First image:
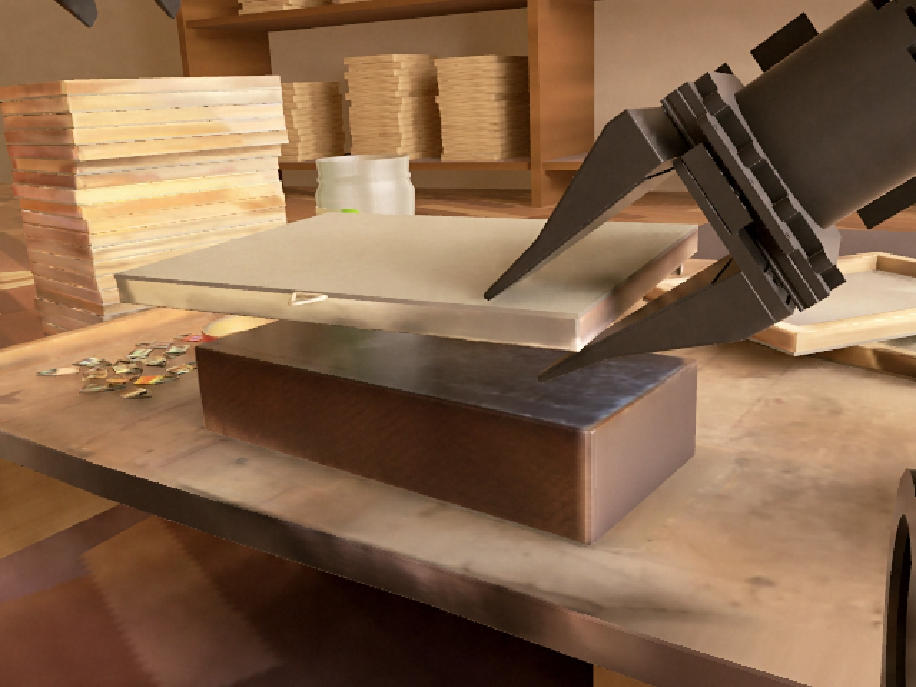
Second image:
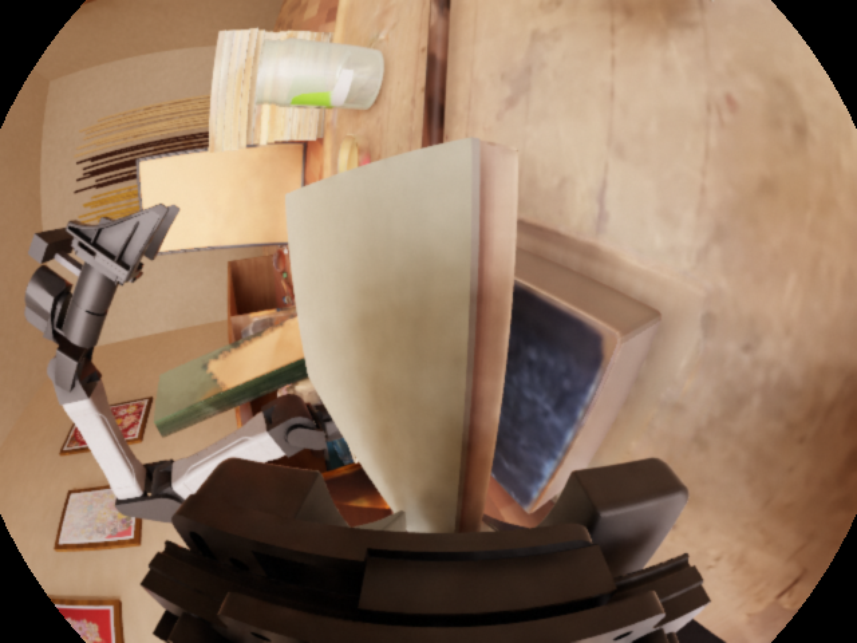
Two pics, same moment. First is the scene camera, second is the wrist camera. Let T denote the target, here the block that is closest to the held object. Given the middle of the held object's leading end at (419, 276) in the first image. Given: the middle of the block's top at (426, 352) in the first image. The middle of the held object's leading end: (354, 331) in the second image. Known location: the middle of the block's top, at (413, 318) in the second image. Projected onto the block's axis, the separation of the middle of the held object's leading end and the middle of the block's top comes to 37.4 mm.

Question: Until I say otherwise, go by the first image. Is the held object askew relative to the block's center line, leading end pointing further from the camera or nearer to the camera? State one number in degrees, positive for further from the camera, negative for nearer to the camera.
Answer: +2
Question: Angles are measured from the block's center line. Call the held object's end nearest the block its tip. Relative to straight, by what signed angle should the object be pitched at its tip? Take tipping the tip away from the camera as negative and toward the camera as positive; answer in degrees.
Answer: +2°
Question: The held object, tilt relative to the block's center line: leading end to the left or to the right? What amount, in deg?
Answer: right, 1 deg
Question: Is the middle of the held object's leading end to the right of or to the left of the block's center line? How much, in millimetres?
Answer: left, 0.9 mm
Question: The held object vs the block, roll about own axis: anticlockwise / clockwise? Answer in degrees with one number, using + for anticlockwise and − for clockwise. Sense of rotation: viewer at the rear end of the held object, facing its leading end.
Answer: +8
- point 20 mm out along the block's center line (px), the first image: (423, 312)
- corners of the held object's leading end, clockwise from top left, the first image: (118, 303), (330, 234), (697, 251), (580, 352)
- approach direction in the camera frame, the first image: [0.04, 0.96, 0.27]
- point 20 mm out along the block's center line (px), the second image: (383, 324)
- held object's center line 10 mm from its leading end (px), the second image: (337, 335)
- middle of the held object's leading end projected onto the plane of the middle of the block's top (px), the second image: (413, 320)
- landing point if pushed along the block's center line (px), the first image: (424, 352)
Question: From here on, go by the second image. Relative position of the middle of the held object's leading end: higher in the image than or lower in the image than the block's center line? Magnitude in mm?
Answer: lower, 0.6 mm
